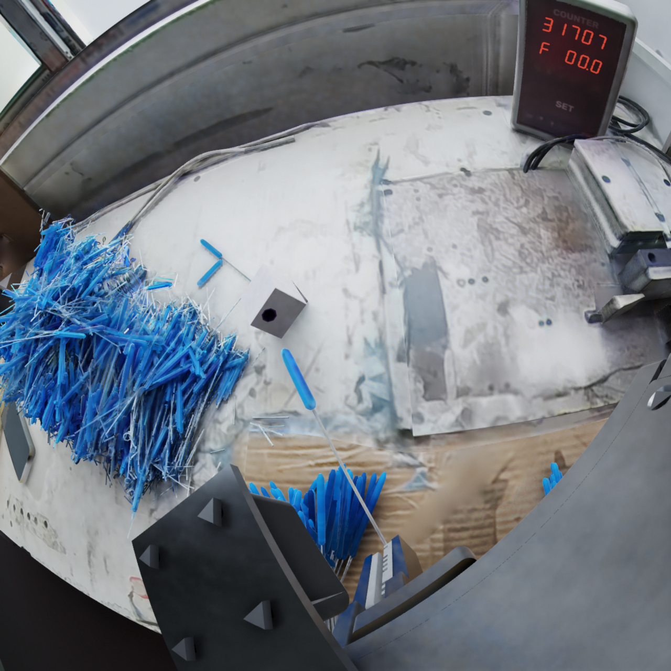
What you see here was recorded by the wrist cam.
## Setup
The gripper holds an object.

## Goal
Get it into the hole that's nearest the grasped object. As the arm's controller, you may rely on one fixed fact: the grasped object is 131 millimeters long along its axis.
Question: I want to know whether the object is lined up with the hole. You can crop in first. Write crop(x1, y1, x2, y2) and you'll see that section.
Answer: crop(230, 280, 330, 380)
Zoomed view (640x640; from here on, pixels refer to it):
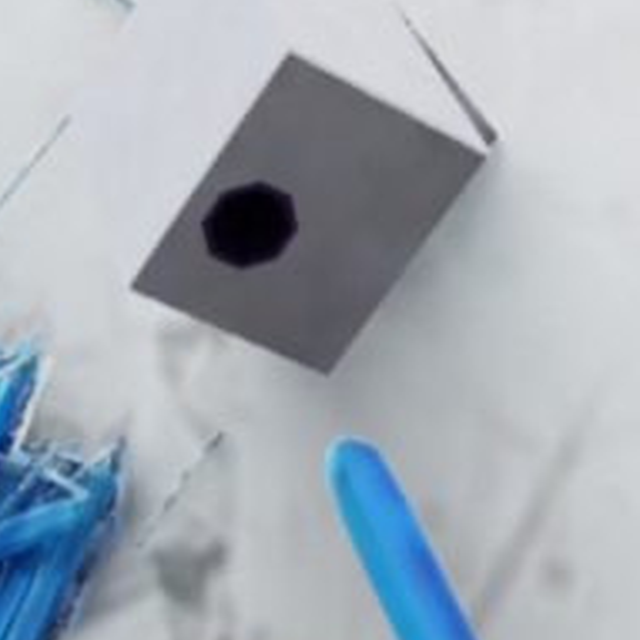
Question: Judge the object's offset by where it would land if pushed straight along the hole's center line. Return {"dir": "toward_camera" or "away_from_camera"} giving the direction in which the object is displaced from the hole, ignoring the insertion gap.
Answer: {"dir": "away_from_camera"}
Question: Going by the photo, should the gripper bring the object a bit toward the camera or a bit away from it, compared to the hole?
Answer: A bit toward the camera, 7 mm.
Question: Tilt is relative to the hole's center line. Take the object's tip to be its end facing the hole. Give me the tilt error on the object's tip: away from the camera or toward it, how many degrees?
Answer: Toward the camera, 9°
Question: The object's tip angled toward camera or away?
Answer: toward
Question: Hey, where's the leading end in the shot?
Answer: [343, 447]
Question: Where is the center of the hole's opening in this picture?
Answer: [250, 225]
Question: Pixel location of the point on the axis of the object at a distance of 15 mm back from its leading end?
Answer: [399, 563]
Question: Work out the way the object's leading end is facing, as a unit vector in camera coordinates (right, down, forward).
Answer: [-0.42, -0.65, 0.63]
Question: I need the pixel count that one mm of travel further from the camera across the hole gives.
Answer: 8.3
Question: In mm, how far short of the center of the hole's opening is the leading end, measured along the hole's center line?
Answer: 30 mm
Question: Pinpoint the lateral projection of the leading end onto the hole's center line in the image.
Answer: [321, 389]
